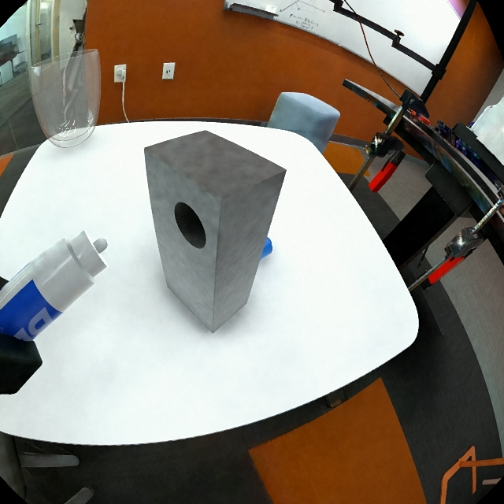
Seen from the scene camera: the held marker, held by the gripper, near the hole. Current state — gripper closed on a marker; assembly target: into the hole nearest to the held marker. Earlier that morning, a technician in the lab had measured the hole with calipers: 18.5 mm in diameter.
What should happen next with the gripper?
Swing the marker's tail end 4° toward the top of the picture and 8° to the near side, pivoting on its leading end. Move the marker 9 mm toward the bottom of the picture and 8 mm to the far side. Then push it straight in.
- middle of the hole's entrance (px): (189,225)
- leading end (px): (106,240)
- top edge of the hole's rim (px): (177,202)
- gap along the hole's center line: 29 mm
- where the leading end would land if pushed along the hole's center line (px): (186,198)
